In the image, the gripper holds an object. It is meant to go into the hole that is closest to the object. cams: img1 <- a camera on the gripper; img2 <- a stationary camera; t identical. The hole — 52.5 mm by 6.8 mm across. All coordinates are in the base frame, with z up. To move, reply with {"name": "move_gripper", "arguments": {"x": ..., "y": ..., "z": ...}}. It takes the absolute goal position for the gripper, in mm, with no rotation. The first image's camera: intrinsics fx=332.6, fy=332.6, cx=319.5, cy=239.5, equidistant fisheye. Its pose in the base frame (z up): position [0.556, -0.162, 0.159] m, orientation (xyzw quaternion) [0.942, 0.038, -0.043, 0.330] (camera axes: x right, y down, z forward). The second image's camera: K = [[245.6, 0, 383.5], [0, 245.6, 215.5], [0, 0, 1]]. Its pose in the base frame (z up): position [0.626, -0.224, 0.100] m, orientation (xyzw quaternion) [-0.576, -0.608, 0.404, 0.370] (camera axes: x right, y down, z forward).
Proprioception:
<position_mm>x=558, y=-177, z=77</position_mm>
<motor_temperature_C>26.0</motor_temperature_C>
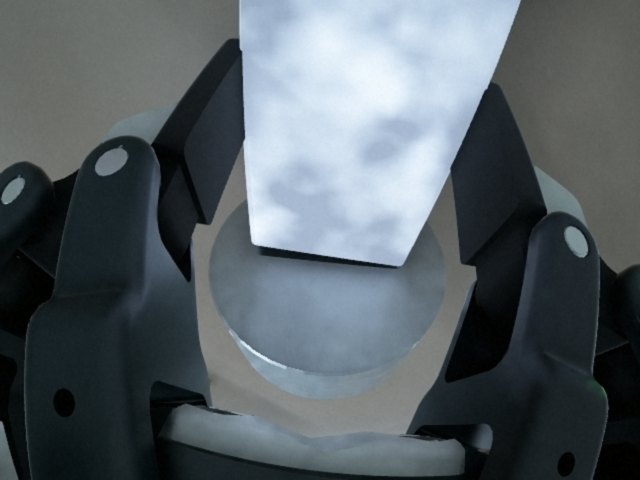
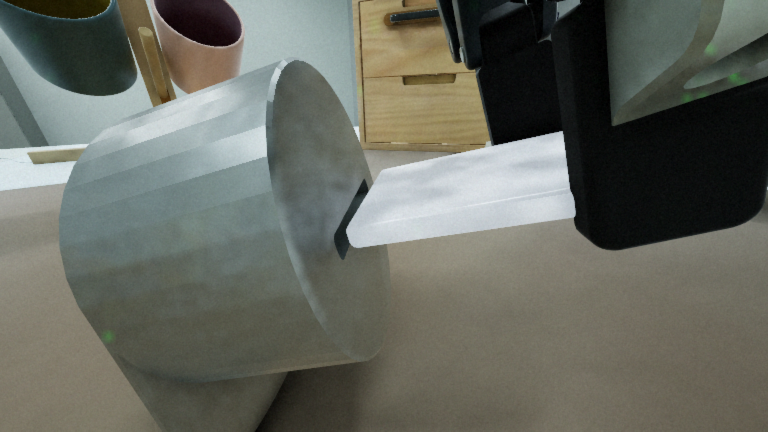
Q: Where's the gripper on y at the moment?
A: -177 mm
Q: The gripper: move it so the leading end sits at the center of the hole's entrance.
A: {"name": "move_gripper", "arguments": {"x": 558, "y": -181, "z": 74}}
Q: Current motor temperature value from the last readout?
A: 26.0 C
